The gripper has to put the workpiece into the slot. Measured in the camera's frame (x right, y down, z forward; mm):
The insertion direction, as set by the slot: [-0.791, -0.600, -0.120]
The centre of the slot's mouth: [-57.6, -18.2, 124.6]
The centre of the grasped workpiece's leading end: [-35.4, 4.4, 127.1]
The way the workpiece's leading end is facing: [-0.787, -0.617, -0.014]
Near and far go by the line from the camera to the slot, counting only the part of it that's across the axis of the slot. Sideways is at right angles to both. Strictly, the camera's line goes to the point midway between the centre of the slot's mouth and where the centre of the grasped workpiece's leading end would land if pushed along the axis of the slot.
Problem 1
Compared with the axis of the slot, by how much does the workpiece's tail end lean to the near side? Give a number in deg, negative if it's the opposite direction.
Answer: 5.8
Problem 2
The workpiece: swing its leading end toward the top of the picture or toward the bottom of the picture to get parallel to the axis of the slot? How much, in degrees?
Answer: Down, 2.0°
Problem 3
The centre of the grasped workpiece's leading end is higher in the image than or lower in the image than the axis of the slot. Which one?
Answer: Lower
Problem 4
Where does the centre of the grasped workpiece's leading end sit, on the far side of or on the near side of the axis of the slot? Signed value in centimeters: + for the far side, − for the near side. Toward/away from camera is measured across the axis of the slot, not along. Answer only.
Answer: -0.04
